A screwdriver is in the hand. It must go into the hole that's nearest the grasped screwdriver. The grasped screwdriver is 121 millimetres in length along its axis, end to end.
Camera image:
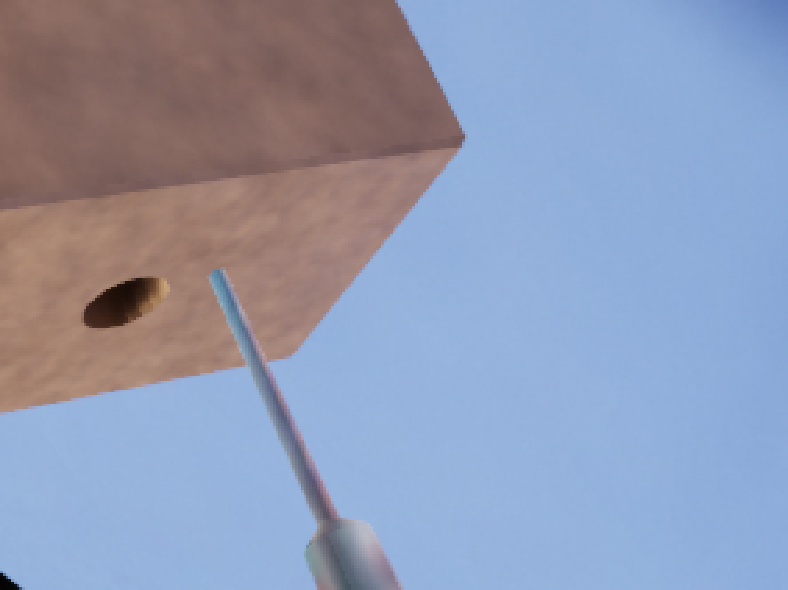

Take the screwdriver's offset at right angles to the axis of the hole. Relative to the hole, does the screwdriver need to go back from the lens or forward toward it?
Back from the lens, 12 mm.
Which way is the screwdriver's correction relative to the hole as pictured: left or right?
Left
